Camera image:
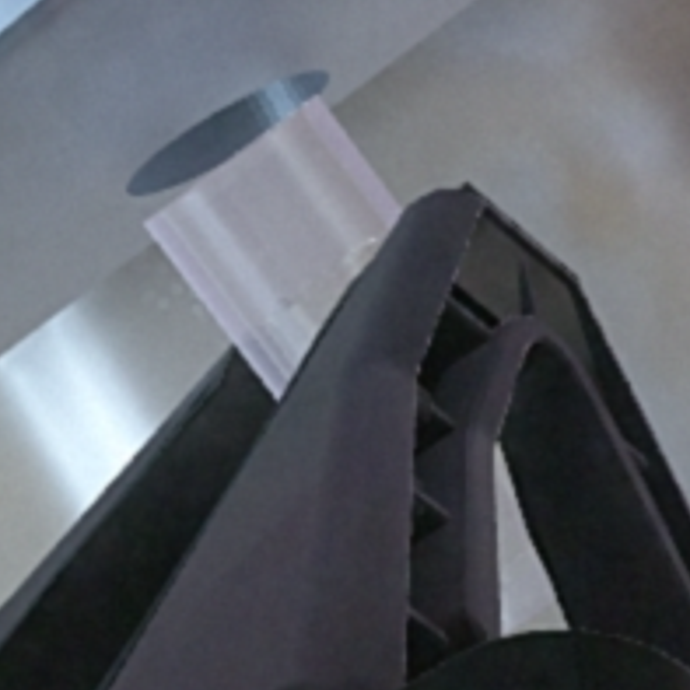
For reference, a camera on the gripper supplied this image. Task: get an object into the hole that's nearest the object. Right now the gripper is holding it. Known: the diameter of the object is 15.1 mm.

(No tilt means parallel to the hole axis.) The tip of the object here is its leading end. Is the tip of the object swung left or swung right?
It's swung left.
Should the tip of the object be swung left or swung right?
It should be swung right.
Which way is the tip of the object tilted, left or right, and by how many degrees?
Left, 6 degrees
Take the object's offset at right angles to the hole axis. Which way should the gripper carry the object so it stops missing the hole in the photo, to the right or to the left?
It should carry it to the right.
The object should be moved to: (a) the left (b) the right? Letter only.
b
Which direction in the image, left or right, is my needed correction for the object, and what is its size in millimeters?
Right, 0.8 mm
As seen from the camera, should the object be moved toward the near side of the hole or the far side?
far
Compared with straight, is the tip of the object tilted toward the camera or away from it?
The tip is tilted 12° toward the camera.
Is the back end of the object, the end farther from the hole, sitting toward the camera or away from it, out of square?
Away from it
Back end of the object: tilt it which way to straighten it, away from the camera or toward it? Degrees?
Toward the camera, 12°
